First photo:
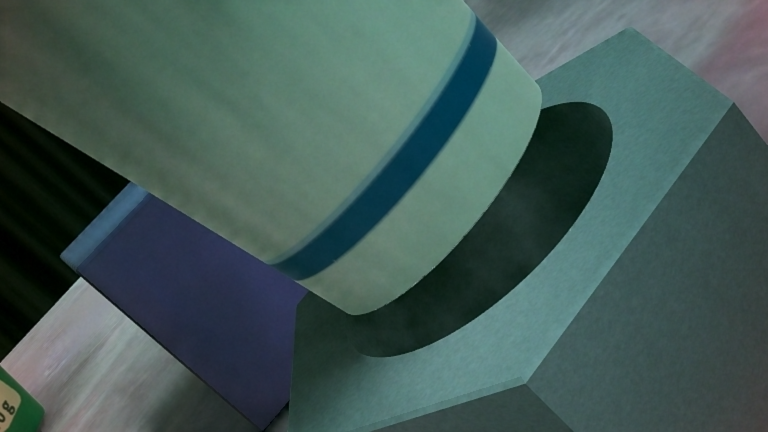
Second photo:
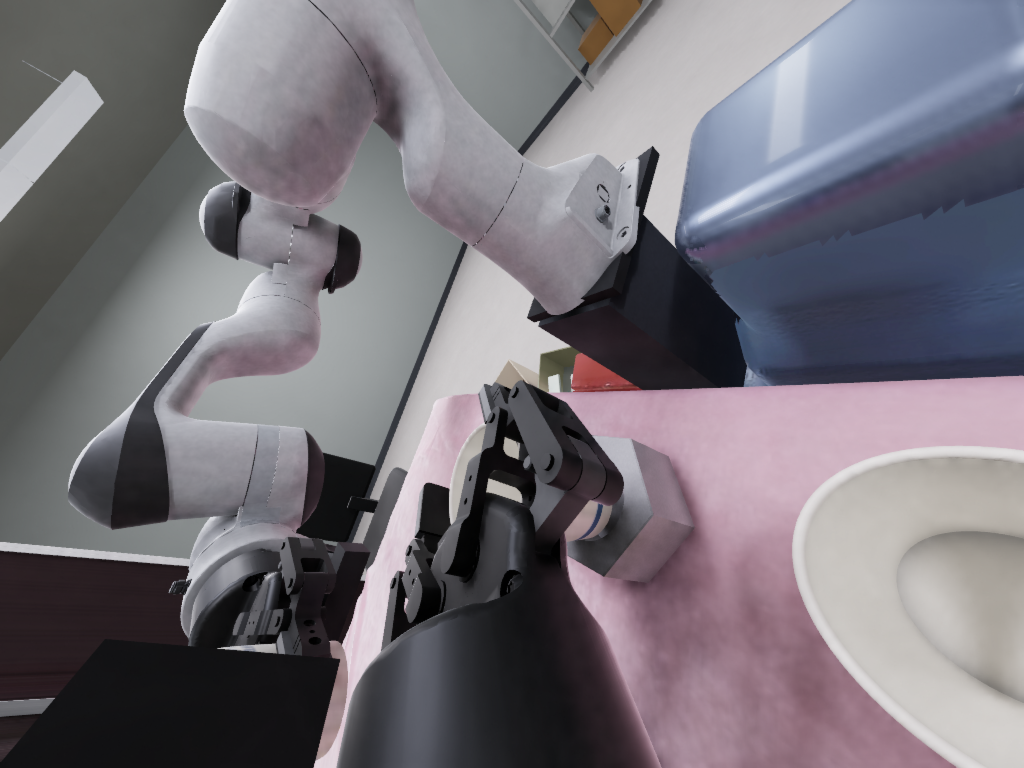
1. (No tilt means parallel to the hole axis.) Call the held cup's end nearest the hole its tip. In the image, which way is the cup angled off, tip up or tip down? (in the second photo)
Tip up

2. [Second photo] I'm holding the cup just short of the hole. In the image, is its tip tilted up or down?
Up

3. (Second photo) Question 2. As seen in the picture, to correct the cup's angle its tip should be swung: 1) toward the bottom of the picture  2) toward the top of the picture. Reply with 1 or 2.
1

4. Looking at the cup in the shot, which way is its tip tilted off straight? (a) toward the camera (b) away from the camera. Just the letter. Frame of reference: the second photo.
b

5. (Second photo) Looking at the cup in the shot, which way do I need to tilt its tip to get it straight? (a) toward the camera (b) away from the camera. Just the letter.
a

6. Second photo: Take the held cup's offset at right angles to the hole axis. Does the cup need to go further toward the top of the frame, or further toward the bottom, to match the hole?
Further toward the top
